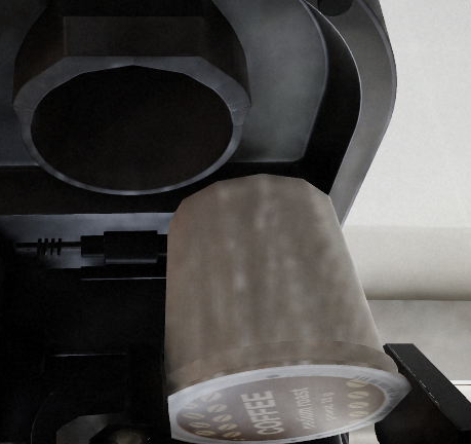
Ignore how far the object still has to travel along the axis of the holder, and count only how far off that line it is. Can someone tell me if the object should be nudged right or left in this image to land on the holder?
It should be nudged left.
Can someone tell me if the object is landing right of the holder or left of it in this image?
It's landing right of it.
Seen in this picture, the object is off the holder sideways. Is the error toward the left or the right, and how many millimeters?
Toward the right, 25.0 mm
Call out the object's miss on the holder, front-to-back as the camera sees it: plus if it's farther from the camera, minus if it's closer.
+9.3 mm
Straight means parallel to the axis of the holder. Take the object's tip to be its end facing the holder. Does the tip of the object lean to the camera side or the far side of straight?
It leans to the camera side, by 2°.
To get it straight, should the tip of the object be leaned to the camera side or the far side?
Lean it 2° to the far side.
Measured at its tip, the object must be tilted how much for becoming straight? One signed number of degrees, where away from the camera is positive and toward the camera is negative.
+2°
